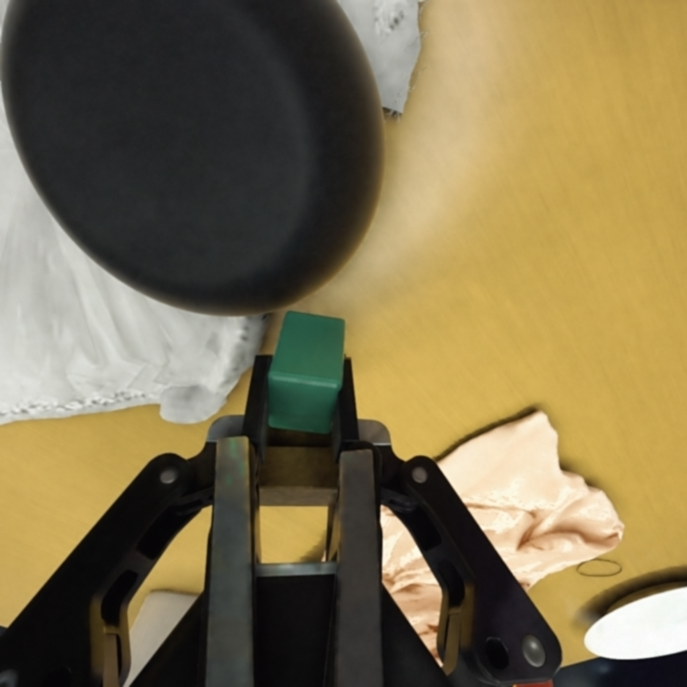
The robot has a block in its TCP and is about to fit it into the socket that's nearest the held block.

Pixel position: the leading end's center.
(304, 396)

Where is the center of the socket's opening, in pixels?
(300, 403)

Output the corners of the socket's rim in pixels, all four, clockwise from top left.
(273, 366), (333, 368), (333, 447), (260, 446)

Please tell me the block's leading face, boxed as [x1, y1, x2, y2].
[268, 362, 335, 435]

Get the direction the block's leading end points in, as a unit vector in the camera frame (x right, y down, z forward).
[-0.16, 0.71, 0.68]

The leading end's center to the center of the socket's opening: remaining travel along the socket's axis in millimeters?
4.7 mm

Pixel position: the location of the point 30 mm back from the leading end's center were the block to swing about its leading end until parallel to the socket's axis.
(303, 359)

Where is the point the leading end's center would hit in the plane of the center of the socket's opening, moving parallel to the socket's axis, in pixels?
(305, 401)

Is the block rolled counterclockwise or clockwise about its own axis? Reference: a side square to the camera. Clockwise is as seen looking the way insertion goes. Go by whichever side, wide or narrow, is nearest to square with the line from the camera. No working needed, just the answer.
clockwise

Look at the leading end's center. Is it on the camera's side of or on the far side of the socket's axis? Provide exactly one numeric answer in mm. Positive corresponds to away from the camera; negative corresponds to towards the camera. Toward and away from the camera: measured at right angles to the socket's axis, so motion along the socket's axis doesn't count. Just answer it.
1.4

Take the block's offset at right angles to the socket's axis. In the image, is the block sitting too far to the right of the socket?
Yes

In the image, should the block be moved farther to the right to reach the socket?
No

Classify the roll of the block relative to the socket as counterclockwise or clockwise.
clockwise

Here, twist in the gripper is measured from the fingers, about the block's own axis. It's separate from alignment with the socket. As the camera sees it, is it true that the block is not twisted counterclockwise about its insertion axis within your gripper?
Yes

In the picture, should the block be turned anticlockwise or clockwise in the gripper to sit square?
anticlockwise

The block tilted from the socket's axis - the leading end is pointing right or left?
left

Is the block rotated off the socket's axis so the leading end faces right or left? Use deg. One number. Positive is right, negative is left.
-6

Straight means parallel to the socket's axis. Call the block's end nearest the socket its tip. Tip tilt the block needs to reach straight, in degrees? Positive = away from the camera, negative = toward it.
+4°

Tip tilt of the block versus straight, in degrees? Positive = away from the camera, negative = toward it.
-4°
